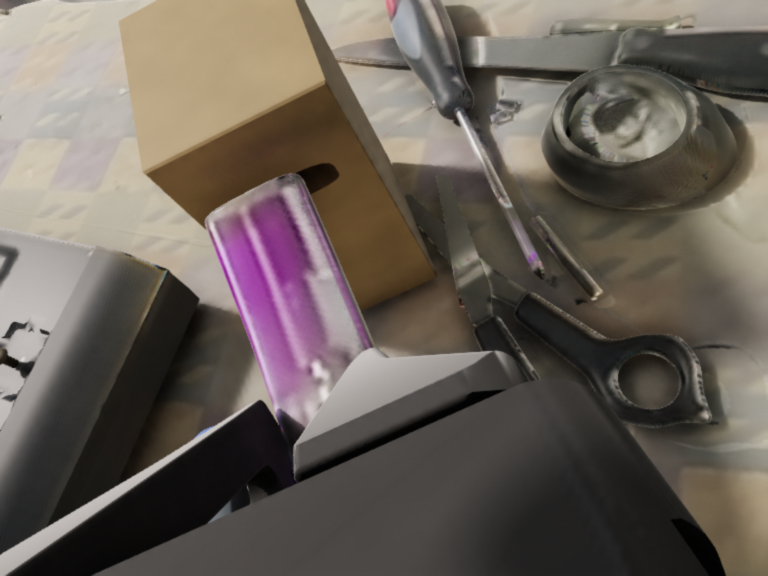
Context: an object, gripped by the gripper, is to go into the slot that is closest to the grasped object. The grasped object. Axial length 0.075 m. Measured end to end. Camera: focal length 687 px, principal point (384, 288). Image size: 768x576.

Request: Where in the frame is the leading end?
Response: (251, 197)
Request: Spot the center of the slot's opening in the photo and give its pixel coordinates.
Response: (289, 190)
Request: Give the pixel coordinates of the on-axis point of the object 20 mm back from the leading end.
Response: (282, 279)
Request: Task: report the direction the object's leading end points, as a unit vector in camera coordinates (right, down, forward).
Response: [-0.38, -0.88, 0.29]
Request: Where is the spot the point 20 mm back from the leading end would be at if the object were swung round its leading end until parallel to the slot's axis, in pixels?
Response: (271, 272)
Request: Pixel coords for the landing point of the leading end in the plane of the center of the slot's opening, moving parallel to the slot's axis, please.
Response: (242, 162)
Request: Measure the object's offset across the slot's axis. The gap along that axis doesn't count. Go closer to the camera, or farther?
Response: Farther.
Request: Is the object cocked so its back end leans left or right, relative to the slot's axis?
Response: right
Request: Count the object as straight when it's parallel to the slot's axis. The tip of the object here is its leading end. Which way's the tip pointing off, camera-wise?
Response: Toward the camera.
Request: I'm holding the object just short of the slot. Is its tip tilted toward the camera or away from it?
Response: Toward the camera.
